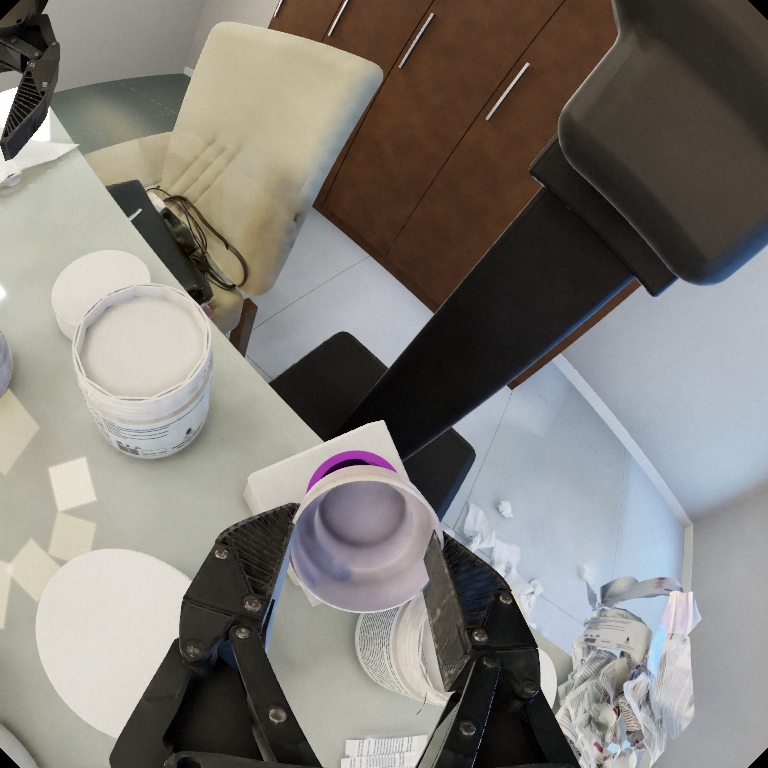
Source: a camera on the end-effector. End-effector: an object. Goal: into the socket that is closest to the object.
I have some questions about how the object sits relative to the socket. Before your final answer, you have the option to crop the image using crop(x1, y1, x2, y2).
crop(260, 420, 460, 620)
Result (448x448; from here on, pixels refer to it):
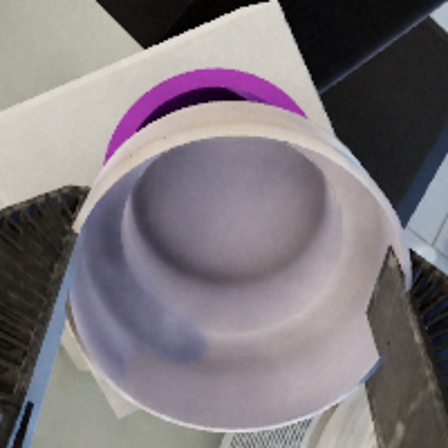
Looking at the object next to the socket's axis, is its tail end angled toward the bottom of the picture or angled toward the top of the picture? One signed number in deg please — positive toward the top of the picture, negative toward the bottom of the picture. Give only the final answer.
-9
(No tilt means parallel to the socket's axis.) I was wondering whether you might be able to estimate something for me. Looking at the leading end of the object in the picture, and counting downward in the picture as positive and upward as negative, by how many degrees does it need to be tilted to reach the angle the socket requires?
+9°
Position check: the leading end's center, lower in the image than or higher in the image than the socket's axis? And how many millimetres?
3 mm lower
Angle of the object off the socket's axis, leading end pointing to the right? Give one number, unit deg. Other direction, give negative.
12
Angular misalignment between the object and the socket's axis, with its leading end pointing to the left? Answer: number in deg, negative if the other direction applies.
-12
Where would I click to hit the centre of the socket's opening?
(216, 181)
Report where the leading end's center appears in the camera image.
(228, 194)
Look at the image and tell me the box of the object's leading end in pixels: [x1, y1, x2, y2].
[135, 106, 320, 277]
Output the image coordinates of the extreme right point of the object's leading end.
(320, 196)
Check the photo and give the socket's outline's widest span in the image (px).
188
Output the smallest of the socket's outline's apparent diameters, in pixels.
182
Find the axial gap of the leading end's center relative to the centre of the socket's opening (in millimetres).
5
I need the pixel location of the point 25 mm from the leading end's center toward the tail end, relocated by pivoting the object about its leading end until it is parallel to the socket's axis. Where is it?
(255, 213)
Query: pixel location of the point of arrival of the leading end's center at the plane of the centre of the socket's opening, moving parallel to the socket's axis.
(223, 191)
